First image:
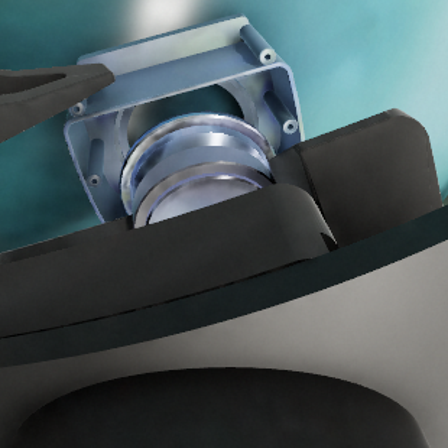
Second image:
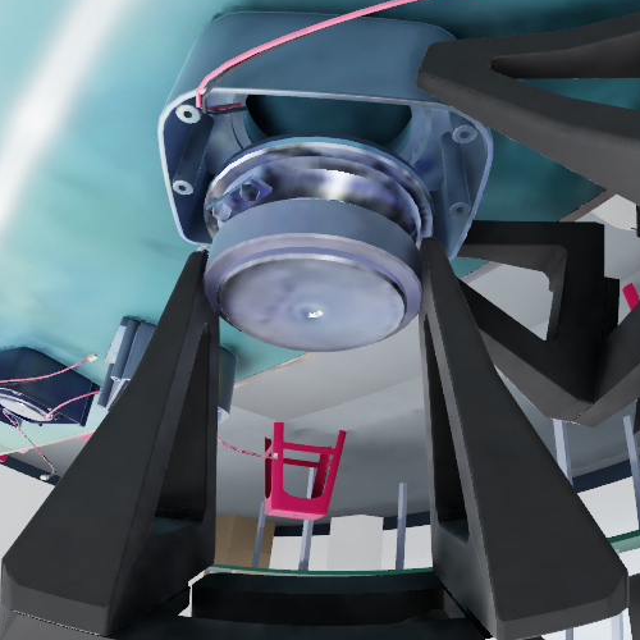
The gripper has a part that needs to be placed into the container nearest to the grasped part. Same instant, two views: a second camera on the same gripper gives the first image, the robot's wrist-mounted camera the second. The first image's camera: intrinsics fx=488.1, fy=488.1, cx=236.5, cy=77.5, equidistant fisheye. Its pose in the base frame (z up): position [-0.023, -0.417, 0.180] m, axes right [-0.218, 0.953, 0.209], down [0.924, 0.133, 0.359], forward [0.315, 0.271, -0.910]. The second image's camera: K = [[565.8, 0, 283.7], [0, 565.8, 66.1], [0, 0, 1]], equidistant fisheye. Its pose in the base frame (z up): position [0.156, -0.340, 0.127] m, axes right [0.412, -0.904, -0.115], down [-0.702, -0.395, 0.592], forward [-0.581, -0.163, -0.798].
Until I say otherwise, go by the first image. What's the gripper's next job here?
It's lined up and straight, so push it straight in.
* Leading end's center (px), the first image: (199, 180)
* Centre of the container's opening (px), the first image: (195, 166)
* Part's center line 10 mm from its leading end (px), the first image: (203, 198)
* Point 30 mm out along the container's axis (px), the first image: (209, 219)
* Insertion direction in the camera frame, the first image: [-0.21, -0.36, 0.91]
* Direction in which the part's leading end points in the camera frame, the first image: [-0.21, -0.39, 0.90]
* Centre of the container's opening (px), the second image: (321, 188)
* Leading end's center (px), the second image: (319, 215)
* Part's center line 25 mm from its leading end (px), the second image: (311, 307)
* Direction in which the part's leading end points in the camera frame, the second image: [0.11, -0.56, 0.82]
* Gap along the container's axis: 8.7 mm
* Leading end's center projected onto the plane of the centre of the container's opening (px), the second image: (321, 188)
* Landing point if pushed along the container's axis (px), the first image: (195, 166)
